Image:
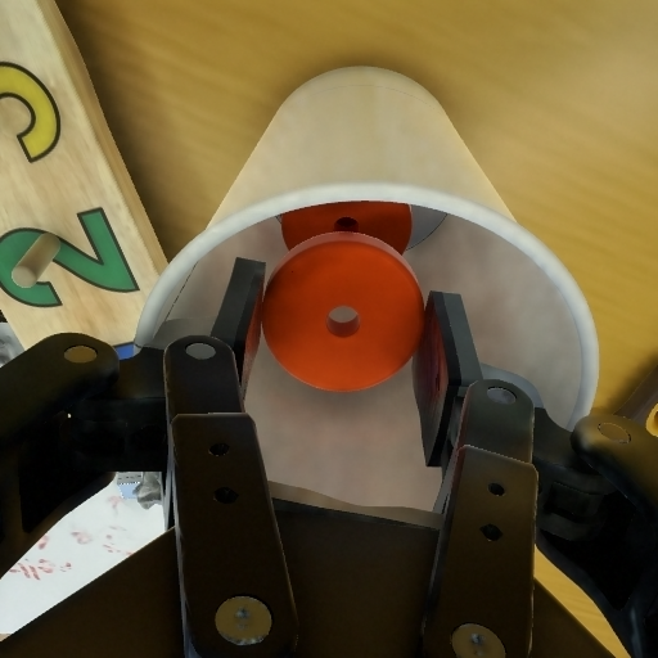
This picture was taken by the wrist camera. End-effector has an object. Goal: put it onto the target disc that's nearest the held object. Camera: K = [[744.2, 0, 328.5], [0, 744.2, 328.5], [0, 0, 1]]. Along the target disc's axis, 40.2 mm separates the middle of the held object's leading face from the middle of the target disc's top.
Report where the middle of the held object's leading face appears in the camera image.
(342, 305)
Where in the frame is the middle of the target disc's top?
(346, 230)
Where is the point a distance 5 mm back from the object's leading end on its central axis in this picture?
(342, 313)
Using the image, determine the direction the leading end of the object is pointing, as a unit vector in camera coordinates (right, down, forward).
[0.00, -0.41, 0.91]
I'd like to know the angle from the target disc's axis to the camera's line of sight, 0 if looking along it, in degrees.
29°
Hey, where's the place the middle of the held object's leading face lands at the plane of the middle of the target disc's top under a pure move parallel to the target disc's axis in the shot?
(344, 223)
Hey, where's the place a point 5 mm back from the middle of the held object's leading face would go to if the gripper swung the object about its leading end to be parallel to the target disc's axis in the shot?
(342, 317)
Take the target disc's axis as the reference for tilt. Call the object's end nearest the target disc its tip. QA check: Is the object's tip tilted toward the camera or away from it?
The tip is tilted 12° away from the camera.
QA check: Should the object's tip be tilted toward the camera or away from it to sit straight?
The tip should be tilted 12° toward the camera.
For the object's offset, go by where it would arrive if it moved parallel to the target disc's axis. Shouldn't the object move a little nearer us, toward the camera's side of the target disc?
No
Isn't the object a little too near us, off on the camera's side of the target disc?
Yes
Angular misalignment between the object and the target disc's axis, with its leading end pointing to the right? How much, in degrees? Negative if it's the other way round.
-1
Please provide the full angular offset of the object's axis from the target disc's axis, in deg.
12°
